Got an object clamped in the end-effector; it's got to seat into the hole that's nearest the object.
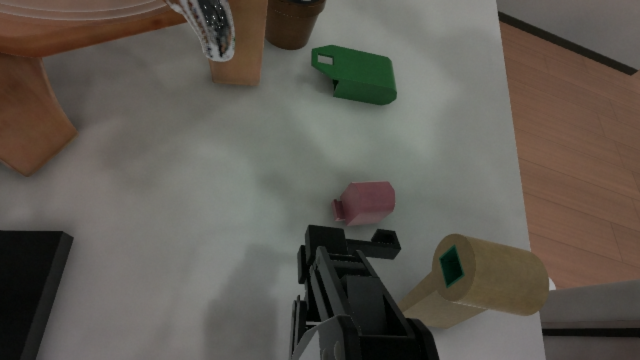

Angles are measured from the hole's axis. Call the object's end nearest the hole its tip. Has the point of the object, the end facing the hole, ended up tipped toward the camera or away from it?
Away from it
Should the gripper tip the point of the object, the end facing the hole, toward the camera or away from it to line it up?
Toward the camera
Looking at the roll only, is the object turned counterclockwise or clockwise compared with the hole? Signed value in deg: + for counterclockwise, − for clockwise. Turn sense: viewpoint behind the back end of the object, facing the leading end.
6
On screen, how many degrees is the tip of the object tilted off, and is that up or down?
6°, up
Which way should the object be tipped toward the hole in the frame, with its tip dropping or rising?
dropping
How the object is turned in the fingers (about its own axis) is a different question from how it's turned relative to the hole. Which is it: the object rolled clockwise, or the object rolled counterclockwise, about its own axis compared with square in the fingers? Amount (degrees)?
0°
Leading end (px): (394, 245)
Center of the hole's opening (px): (450, 266)
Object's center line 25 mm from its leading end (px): (352, 240)
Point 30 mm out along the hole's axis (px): (401, 255)
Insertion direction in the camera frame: [0.96, 0.24, 0.15]
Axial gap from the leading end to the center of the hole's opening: 33.8 mm
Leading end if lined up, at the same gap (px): (395, 253)
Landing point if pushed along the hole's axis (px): (449, 257)
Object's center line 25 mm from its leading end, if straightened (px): (351, 235)
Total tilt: 7°
